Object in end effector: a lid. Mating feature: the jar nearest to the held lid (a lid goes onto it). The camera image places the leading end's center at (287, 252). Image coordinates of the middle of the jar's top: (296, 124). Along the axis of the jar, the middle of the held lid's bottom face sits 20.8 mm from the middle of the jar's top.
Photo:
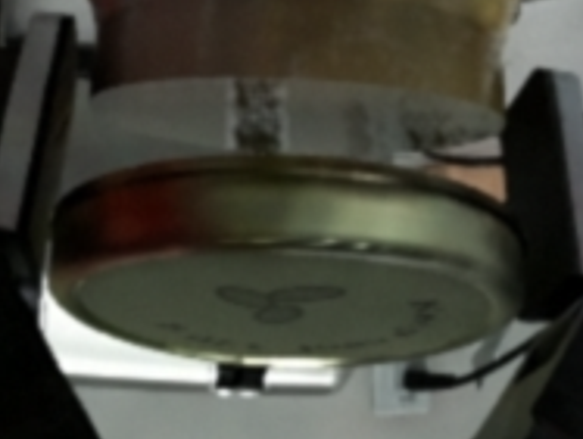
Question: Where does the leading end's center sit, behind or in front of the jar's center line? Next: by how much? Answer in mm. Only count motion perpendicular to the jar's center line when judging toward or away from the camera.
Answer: Hard to tell from this view: somewhere between 2.0 mm in front and 11.0 mm behind. I'd look again from closer, or from another side.
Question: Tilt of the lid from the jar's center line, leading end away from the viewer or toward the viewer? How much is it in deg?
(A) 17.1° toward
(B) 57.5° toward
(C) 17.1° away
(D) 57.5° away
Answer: C
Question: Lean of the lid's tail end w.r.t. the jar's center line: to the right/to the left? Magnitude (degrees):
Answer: right, 0.8°
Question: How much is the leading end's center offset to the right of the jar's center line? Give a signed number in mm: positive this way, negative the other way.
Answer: -0.5
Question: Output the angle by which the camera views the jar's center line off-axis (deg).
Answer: 79.9°
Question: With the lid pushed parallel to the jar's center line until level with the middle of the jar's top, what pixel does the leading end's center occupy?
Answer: (293, 125)
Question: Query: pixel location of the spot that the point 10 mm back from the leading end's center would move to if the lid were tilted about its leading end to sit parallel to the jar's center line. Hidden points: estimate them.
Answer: (284, 314)
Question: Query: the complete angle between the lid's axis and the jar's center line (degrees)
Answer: 17.1°
